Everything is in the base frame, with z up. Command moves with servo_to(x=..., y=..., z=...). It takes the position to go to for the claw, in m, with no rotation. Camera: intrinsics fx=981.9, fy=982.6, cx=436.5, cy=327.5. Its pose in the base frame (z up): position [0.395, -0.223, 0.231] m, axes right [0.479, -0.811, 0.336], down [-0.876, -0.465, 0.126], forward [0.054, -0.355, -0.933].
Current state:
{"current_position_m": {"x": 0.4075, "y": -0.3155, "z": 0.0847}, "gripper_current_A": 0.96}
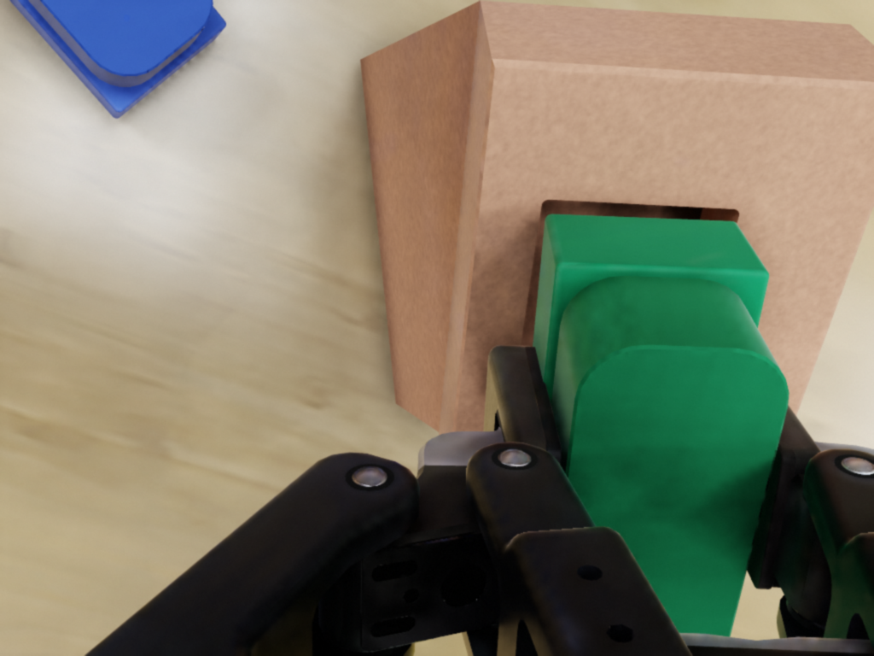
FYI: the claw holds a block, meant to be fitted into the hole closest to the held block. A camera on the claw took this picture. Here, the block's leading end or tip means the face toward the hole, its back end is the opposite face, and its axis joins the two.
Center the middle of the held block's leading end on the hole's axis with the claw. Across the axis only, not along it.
servo_to(x=0.4063, y=-0.3166, z=0.0839)
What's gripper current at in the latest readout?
0.96 A
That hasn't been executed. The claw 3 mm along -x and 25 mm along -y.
servo_to(x=0.4045, y=-0.3405, z=0.0847)
